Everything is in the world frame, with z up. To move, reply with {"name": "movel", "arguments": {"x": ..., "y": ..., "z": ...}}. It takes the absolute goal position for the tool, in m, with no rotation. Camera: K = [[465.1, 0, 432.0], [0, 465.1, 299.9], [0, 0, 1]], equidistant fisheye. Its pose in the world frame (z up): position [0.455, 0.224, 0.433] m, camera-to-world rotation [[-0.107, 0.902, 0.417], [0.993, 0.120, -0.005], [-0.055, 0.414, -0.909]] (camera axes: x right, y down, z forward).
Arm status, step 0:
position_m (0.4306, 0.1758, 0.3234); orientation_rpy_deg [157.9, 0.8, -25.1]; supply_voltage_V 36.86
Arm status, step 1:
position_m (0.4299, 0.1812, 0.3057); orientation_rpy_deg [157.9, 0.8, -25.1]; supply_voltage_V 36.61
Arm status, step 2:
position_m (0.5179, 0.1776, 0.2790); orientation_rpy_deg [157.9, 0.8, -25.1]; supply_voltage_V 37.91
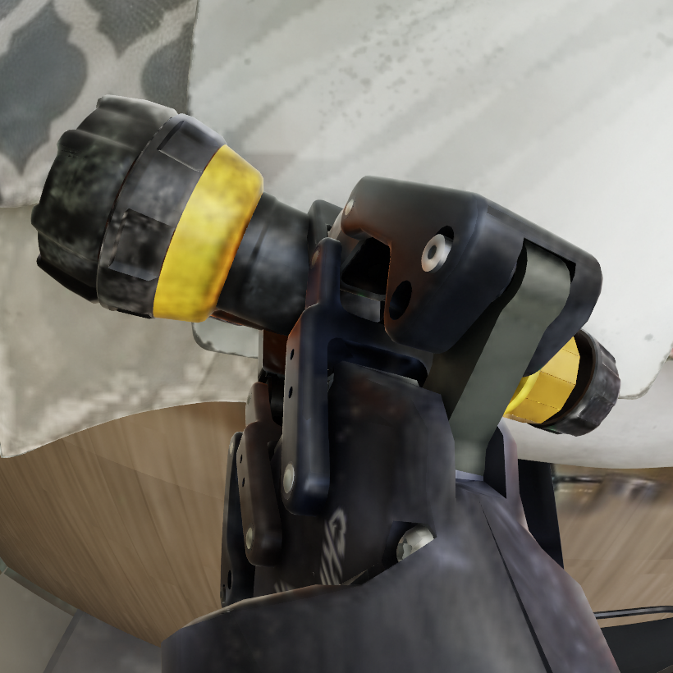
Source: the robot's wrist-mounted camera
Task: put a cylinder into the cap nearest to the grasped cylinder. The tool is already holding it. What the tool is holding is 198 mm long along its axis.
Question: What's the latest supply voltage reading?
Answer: 37.91 V

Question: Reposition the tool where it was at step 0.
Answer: {"name": "movel", "arguments": {"x": 0.4306, "y": 0.1758, "z": 0.3234}}
